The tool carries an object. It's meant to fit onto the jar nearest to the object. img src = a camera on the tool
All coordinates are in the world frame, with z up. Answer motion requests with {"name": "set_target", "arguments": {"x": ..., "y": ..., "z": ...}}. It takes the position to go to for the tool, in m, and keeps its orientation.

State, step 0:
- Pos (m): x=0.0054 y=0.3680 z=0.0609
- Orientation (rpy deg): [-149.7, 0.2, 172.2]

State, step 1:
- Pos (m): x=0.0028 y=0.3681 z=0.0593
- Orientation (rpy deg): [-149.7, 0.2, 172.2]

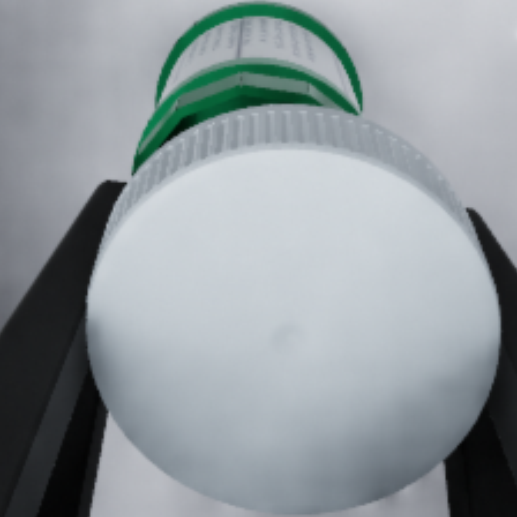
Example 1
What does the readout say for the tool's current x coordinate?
0.0028 m
